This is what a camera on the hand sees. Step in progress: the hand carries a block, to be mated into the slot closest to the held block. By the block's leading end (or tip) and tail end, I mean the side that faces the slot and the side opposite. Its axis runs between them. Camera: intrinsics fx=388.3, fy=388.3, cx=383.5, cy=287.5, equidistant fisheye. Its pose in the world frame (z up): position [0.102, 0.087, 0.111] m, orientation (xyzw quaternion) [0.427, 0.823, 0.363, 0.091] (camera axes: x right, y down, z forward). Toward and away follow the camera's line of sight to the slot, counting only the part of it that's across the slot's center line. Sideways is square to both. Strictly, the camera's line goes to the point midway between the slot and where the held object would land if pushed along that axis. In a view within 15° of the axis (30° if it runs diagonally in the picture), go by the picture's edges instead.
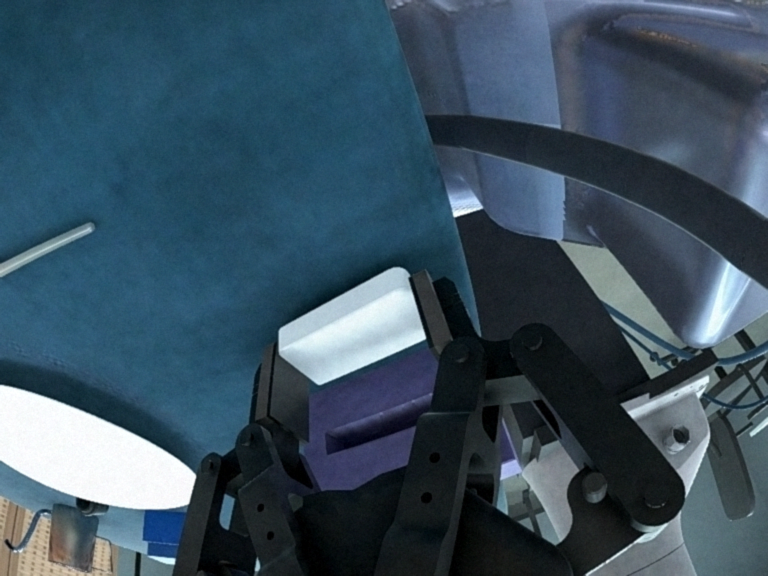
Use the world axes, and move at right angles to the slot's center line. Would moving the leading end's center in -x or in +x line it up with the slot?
+x

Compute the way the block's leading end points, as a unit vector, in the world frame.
[0.42, 0.91, -0.02]

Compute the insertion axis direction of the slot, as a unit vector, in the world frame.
[0.44, 0.90, 0.00]

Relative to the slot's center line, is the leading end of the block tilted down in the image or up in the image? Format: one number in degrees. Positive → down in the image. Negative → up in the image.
-1

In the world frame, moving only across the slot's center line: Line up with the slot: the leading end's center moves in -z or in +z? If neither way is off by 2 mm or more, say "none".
+z
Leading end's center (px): (374, 350)
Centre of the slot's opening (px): (378, 425)
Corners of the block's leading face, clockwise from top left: (316, 363), (432, 310), (440, 333), (318, 386)
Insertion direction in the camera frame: [0.42, 0.61, 0.67]
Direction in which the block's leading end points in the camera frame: [0.43, 0.59, 0.68]
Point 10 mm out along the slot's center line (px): (368, 418)
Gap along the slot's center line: 31 mm
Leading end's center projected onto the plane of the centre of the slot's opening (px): (403, 382)
